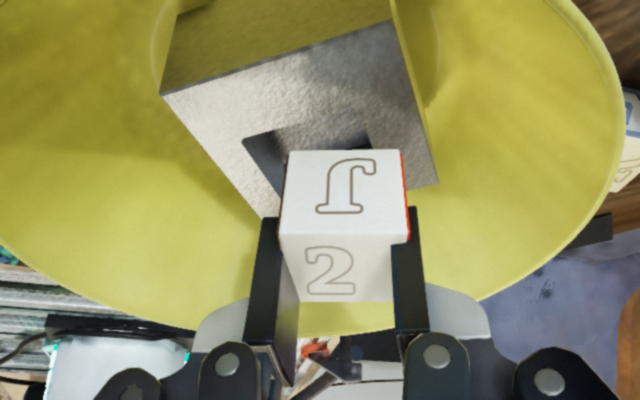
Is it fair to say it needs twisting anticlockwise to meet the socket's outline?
Yes
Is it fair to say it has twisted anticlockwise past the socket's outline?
No
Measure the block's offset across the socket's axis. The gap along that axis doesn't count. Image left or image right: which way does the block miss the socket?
Image right
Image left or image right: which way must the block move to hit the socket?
Image left
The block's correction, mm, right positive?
-8.4 mm
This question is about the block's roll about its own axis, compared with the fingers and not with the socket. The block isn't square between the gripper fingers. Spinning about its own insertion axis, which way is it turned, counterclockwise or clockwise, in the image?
clockwise
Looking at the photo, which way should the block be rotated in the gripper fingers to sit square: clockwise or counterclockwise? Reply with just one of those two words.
counterclockwise
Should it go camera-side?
No.
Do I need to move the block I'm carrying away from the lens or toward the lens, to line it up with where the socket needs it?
I need to move it away from the lens.
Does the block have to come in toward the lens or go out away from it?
out
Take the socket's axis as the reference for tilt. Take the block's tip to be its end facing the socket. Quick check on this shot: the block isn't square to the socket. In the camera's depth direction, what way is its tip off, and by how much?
Away from the camera, 7°
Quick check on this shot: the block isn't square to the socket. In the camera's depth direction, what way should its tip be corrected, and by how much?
Toward the camera, 7°
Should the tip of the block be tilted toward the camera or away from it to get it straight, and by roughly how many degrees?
Toward the camera, 7°
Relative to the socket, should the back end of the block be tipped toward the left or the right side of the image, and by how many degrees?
Toward the right side, 4 degrees
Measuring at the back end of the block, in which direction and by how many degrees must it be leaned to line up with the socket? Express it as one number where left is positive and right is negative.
-4°
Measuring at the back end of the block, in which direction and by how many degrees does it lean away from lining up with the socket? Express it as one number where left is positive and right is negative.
+4°
